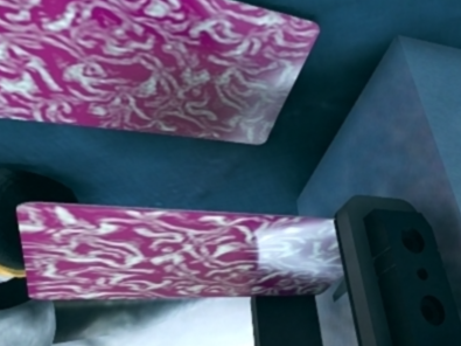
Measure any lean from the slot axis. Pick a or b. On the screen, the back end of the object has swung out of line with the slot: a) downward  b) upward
b
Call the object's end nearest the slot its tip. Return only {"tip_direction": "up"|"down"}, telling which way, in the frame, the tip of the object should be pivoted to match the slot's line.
{"tip_direction": "up"}
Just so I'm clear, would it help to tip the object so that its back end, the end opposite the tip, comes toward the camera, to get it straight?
No
